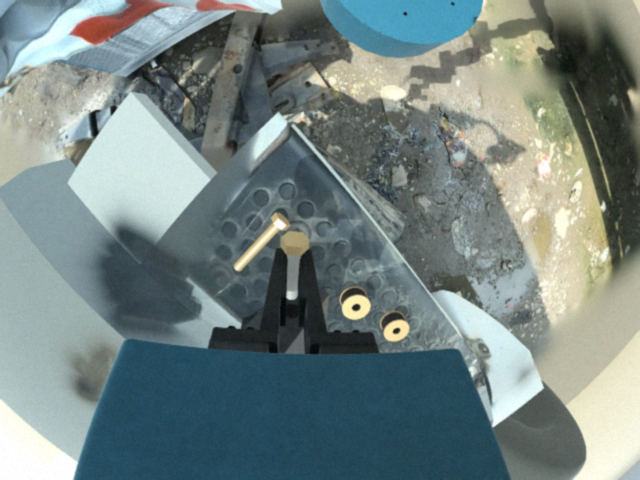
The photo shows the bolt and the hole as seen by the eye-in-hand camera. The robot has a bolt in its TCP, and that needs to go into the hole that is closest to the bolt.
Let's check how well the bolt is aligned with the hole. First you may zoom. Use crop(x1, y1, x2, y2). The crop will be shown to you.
crop(250, 230, 350, 330)
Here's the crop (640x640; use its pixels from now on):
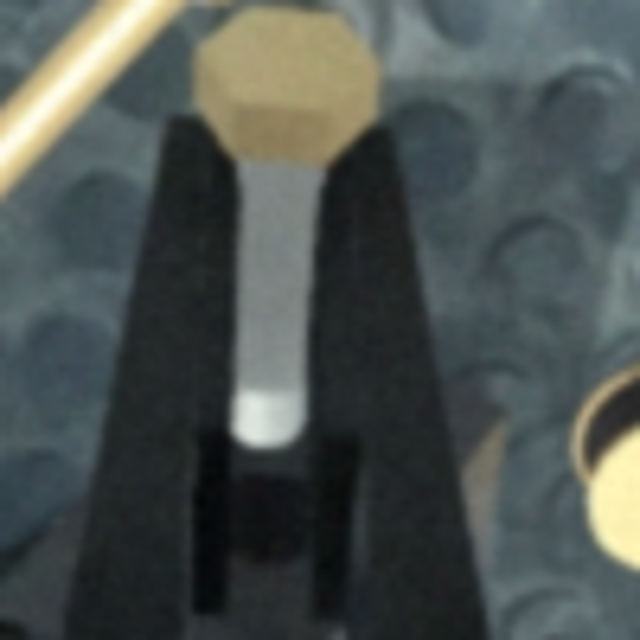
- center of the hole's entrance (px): (267, 517)
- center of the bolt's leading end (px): (265, 419)
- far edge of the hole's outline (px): (269, 471)
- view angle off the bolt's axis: 42.4°
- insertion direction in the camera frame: [-0.09, 0.79, 0.61]
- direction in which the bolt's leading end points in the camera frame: [-0.10, 0.79, 0.60]
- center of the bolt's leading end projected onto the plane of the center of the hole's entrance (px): (262, 503)
